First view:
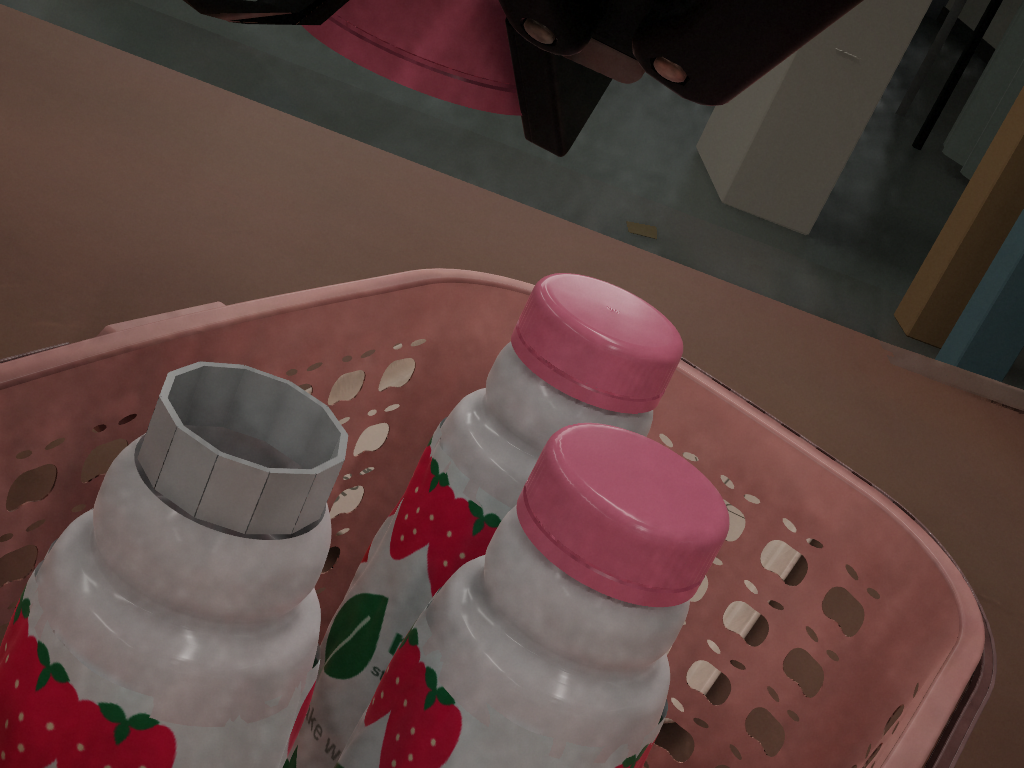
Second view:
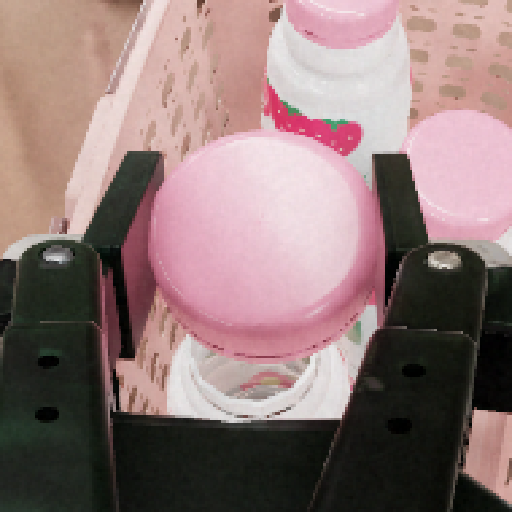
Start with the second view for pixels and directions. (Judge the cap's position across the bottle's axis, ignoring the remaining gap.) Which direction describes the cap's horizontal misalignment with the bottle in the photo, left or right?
Right
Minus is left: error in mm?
5 mm
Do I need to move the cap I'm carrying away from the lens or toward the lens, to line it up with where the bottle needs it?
I need to move it away from the lens.
